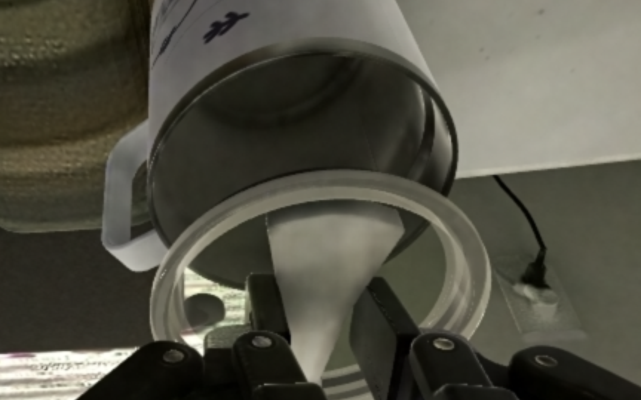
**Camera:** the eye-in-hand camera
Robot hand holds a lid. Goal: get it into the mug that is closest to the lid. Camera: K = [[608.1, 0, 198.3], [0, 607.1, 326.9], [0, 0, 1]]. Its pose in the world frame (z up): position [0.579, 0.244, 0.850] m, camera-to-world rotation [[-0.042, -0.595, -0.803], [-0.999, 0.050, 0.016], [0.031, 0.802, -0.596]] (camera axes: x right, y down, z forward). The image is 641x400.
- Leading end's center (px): (310, 293)
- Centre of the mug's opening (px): (299, 196)
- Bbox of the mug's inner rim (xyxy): [151, 56, 451, 291]
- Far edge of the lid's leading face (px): (327, 379)
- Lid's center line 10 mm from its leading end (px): (315, 319)
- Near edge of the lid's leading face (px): (286, 170)
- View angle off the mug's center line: 43°
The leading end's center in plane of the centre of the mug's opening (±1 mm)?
No
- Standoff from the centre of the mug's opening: 25.2 mm
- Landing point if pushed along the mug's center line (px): (299, 230)
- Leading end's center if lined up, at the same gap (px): (311, 260)
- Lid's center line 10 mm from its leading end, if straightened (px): (315, 321)
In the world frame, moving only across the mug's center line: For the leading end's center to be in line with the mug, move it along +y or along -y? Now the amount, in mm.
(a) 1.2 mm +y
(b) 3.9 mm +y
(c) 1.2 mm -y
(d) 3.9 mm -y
a
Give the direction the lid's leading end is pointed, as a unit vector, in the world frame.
[-0.09, -0.03, -1.00]
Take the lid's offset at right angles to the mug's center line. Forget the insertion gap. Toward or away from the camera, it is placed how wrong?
Too far away from the camera
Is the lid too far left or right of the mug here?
left
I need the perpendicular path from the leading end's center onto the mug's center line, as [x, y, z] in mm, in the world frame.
[13.8, 1.2, 0.0]
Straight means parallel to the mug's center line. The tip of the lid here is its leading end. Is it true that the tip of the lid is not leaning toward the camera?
Yes
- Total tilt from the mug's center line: 5°
